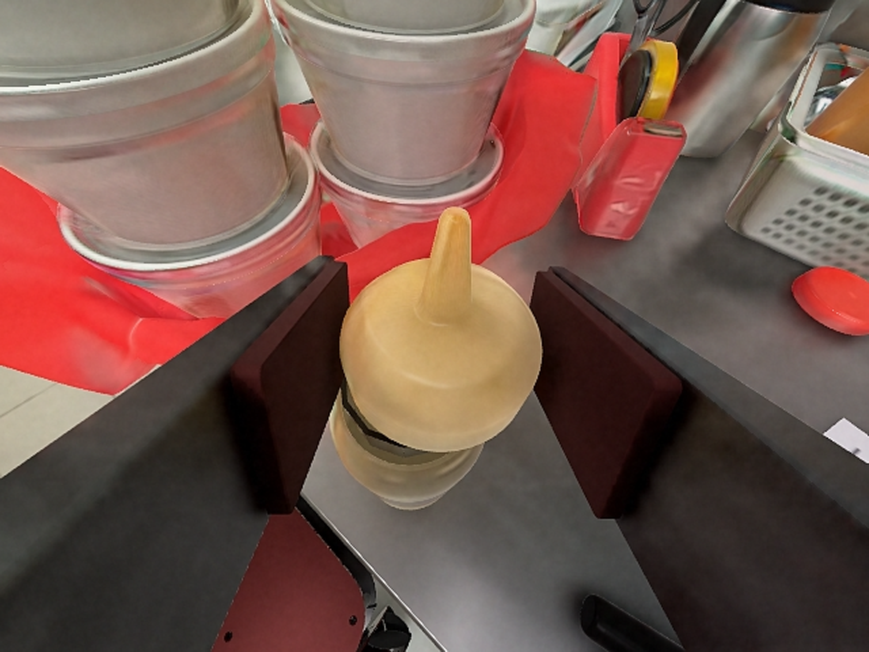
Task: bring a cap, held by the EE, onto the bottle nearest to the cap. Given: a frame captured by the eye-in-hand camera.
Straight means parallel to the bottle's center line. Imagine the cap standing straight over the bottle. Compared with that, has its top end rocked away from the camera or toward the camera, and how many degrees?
Away from the camera, 6 degrees.

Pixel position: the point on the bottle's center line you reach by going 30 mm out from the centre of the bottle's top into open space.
(409, 308)

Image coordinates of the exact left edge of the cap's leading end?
(349, 357)

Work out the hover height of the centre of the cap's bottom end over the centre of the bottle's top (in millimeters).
7.5

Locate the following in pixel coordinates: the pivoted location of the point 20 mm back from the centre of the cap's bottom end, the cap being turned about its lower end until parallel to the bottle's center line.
(445, 318)

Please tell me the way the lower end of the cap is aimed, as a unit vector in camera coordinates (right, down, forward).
[-0.05, 0.60, 0.80]

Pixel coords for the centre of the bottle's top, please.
(410, 373)

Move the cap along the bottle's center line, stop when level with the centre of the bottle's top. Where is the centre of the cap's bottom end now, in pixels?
(436, 375)

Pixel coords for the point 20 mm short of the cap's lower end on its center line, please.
(444, 309)

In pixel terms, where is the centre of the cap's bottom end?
(438, 362)
